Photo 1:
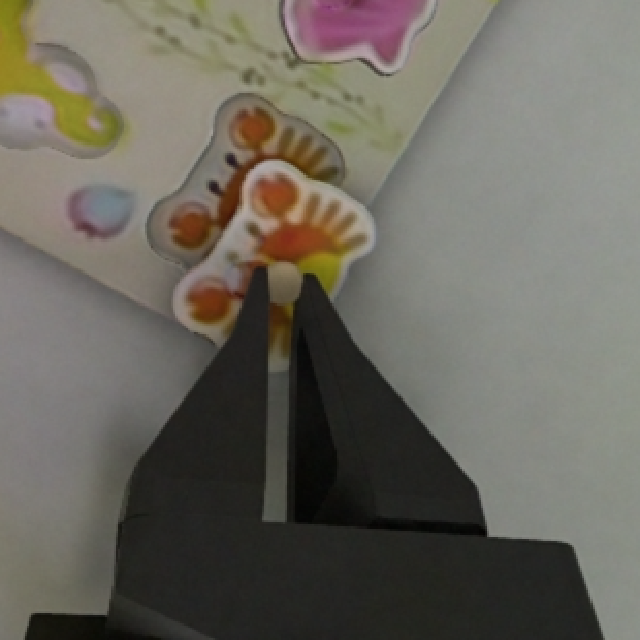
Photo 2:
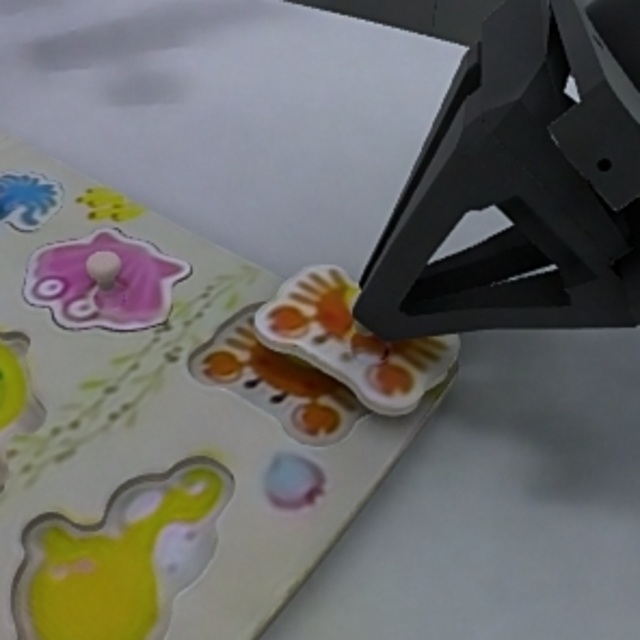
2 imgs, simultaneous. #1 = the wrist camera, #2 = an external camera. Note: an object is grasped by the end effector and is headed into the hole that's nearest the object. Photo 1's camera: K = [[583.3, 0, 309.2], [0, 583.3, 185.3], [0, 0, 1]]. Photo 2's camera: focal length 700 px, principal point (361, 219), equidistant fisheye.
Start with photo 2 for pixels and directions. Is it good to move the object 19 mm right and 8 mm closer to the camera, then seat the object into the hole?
Not yet. That move goes the wrong way. Tilt the object's rear end 5.5° left and 2.1° farther from the camera, pivoting on its leading end. Move the object 19 mm left and 8 mm closer to the camera. Then guide it straight in.
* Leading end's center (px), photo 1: (274, 265)
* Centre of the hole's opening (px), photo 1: (247, 198)
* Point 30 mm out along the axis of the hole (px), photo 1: (258, 205)
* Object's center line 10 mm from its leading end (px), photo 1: (278, 274)
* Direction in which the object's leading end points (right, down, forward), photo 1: [-0.16, -0.13, 0.98]
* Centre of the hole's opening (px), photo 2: (291, 367)
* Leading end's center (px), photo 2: (356, 337)
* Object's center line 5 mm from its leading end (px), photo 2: (359, 326)
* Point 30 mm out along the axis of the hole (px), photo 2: (292, 290)
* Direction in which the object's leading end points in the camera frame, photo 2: [-0.17, 0.81, 0.56]
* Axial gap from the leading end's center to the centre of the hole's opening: 7 mm
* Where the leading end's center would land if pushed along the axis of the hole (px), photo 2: (354, 354)
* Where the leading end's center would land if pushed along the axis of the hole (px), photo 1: (271, 261)
